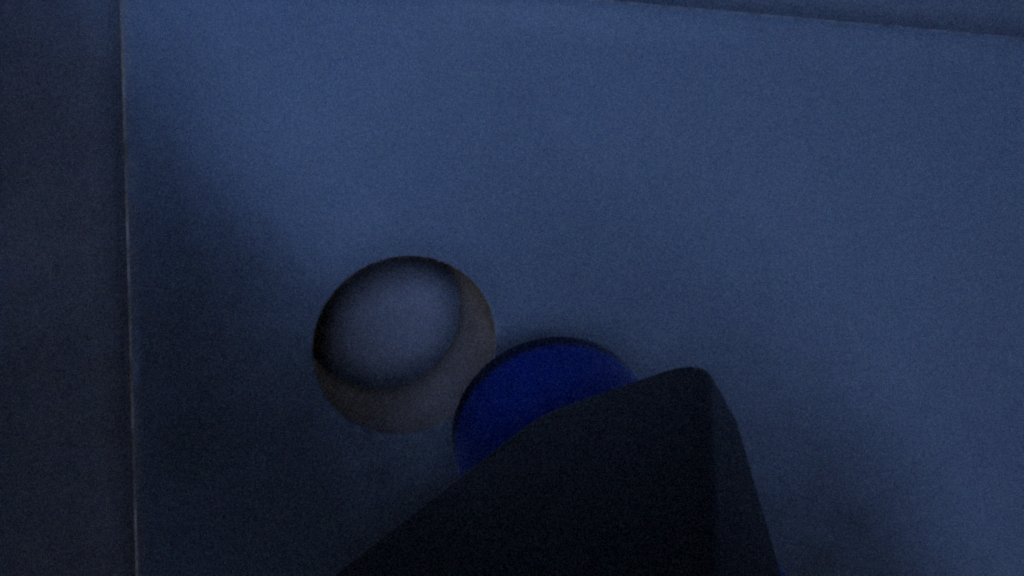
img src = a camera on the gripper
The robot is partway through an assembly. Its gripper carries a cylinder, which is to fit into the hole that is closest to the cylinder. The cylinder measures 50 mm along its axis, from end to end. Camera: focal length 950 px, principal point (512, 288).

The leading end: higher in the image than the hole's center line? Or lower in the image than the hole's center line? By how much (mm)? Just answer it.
Lower, 3.5 mm
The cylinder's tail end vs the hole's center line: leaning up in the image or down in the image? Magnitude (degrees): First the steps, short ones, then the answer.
Leading end at (550, 428)
10 mm back along its center line: (580, 489)
If it were straight, that would be at (597, 478)
The difference has a component of 9.3 px down in the image
At about 13.02 px/mm, that's 9.3 / 13.02 = 0.7 mm
Its tail end leans asin(0.7 / 10) = 4° that way, so its leading end points up in the image
So: Down, 4 deg
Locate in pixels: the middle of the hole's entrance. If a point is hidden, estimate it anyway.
(407, 347)
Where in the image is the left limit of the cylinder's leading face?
(450, 434)
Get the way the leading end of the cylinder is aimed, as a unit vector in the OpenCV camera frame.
[-0.17, -0.30, 0.94]
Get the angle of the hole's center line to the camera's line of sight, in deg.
20 deg
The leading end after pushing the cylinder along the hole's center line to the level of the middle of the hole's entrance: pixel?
(500, 375)
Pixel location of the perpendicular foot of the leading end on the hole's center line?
(442, 398)
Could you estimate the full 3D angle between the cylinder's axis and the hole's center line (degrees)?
8 deg
